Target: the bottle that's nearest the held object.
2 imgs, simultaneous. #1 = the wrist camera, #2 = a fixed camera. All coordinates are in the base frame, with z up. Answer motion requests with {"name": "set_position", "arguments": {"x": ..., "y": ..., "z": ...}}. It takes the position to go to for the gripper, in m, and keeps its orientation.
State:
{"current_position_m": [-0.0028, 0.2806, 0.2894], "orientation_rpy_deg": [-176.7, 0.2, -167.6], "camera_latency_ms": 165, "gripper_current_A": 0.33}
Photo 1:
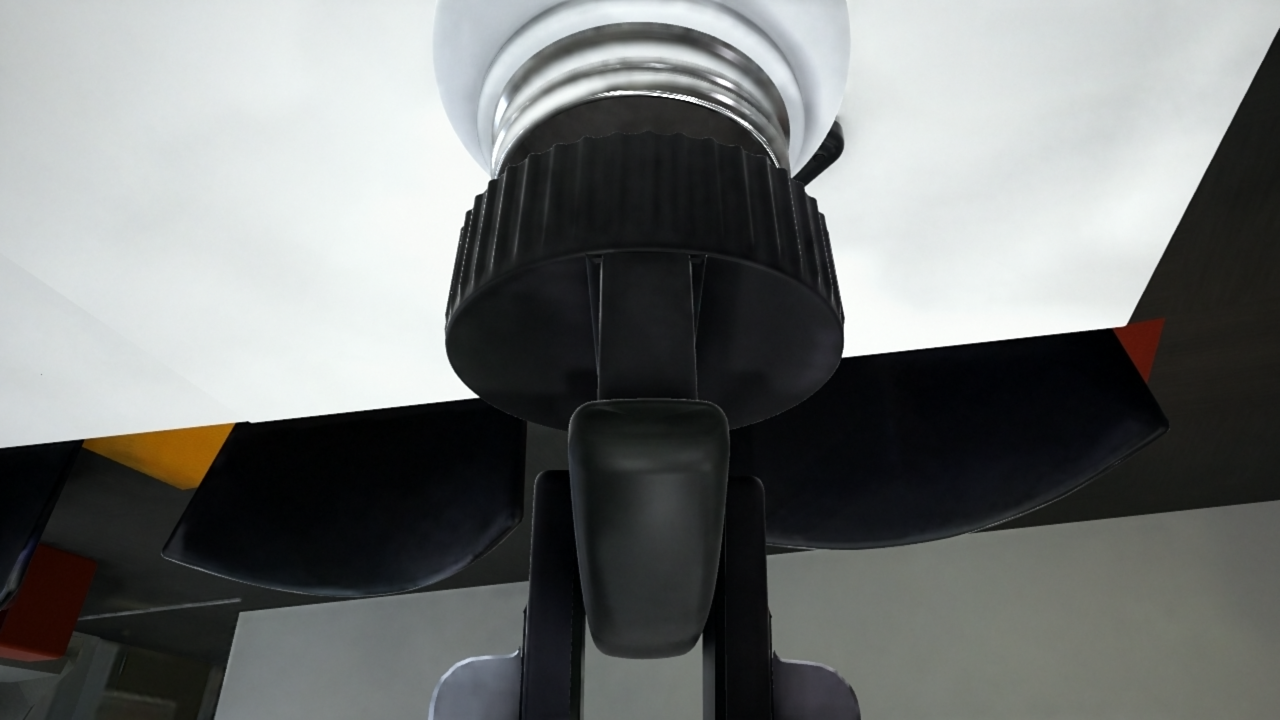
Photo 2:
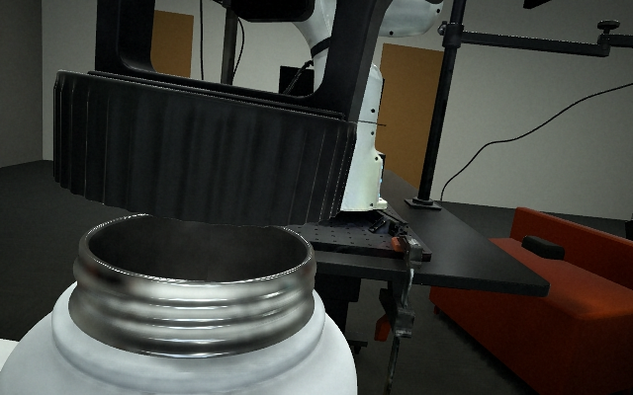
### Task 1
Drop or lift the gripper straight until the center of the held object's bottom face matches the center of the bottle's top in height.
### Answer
{"name": "set_position", "arguments": {"x": -0.0028, "y": 0.2806, "z": 0.2759}}
